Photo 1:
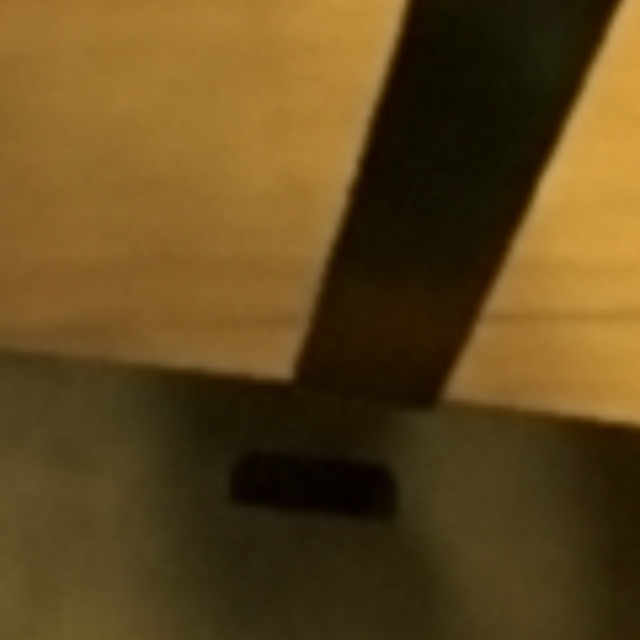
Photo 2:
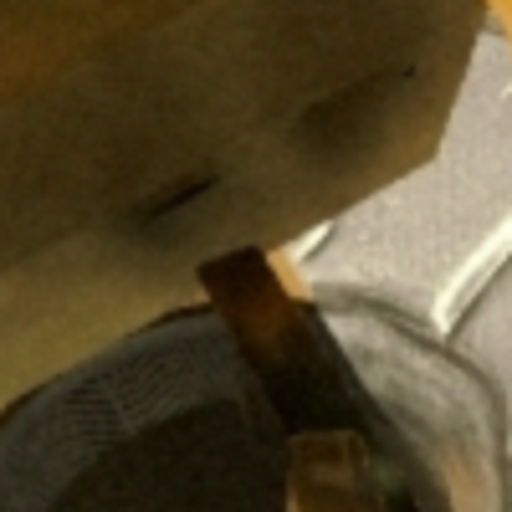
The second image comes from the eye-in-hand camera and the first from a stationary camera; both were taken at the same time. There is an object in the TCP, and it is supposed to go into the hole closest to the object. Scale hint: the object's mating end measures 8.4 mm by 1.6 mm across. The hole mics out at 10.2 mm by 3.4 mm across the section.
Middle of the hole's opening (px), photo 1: (315, 485)
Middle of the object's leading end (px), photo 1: (360, 394)
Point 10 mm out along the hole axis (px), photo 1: (368, 434)
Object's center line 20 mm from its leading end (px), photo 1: (445, 185)
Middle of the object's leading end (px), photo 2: (224, 254)
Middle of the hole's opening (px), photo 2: (182, 197)
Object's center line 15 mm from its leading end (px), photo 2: (286, 354)
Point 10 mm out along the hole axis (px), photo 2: (228, 264)
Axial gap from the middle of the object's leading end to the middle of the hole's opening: 9.6 mm
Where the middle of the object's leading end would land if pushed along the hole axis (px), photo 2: (180, 190)
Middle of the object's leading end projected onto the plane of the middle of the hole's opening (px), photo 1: (310, 445)
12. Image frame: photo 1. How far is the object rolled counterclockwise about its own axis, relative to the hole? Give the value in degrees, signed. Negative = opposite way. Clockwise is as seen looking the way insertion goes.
-6
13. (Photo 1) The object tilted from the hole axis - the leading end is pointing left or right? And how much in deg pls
4 degrees right
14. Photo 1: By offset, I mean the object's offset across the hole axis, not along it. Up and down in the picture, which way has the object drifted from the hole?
Up
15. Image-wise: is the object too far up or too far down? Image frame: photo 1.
Too far up
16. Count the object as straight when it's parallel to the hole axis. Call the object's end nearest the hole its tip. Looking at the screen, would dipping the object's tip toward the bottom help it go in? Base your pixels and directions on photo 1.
No
